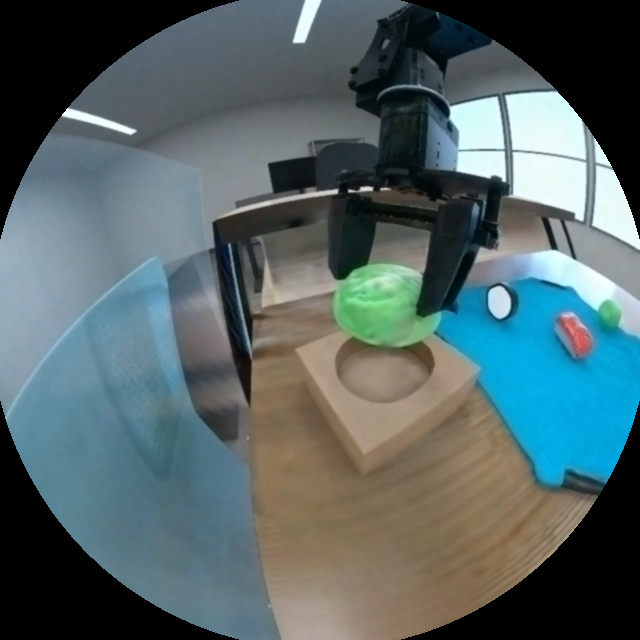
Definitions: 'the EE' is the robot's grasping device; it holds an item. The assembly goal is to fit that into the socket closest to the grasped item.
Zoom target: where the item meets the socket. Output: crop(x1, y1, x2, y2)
crop(260, 240, 480, 460)
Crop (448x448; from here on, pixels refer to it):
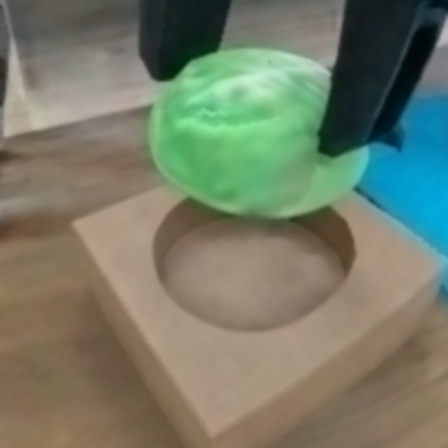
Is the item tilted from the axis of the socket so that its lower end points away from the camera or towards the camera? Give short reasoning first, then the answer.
If it were straight, the item would be seen about 57° from end-on
It's seen about 60° from end-on
Its top leans 60 - 57 = 3° away from the camera, so its lower end points towards the camera
Answer: towards
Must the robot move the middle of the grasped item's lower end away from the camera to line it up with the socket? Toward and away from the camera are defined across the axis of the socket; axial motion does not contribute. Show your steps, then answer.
Lower end at (257, 150), socket at (253, 243)
Gap along the axis ≈ 28.8 mm
Pushed straight in, it lands at (254, 225)
Its miss has a component of 18.1 px away from the camera
Scale that way ≈ 2.17 px/mm
Offset = 18.1 / 2.17 = 8.3 mm
Answer: no
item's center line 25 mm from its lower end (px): (267, 68)
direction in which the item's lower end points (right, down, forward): [0.03, 0.85, 0.53]
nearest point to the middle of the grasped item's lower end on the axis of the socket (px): (256, 167)
